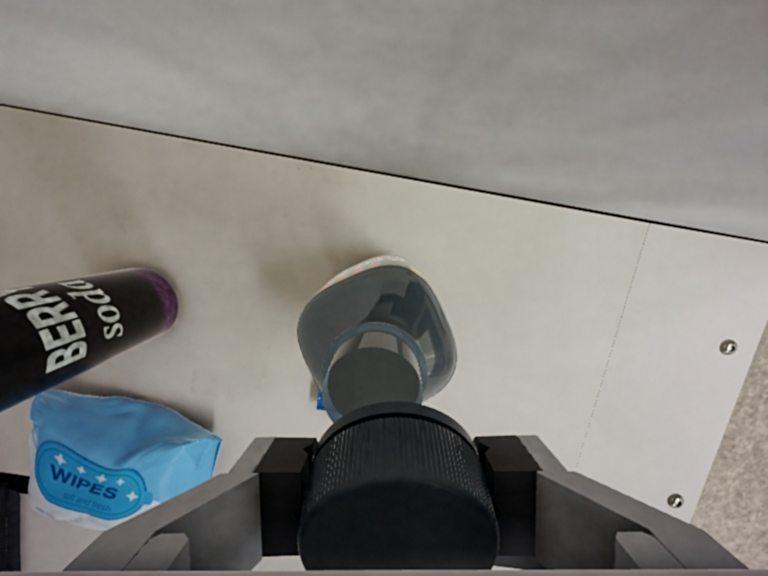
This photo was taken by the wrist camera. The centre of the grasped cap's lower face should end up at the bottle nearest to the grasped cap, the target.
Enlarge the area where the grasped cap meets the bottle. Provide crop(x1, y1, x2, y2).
crop(210, 196, 590, 576)
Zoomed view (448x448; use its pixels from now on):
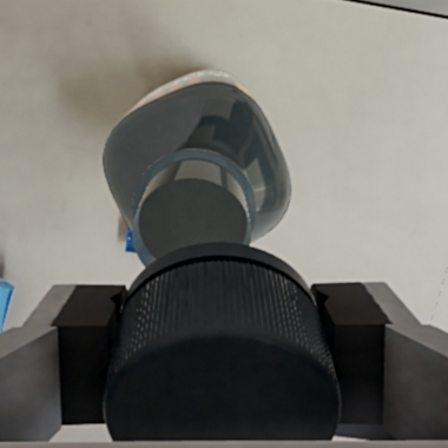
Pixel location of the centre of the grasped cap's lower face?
(218, 322)
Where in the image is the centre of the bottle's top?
(191, 235)
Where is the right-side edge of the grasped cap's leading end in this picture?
(315, 324)
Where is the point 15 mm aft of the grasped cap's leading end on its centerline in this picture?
(221, 397)
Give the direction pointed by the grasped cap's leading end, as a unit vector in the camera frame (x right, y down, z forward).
[0.00, -0.35, 0.94]
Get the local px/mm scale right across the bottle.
3.7
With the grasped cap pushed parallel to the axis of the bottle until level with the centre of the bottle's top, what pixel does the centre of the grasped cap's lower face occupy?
(216, 244)
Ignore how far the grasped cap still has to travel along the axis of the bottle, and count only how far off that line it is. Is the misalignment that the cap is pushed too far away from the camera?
Yes
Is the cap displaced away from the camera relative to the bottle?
Yes
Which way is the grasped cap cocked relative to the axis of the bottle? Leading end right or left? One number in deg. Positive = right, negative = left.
-1
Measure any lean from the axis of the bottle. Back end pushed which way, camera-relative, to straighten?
Toward the camera.
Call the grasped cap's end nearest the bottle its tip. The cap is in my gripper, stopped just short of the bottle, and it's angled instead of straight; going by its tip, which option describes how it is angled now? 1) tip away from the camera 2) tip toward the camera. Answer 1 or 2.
2
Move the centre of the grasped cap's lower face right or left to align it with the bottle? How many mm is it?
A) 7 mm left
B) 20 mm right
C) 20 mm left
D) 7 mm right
A
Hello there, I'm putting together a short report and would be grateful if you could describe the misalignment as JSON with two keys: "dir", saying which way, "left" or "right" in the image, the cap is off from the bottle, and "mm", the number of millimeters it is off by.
{"dir": "right", "mm": 7}
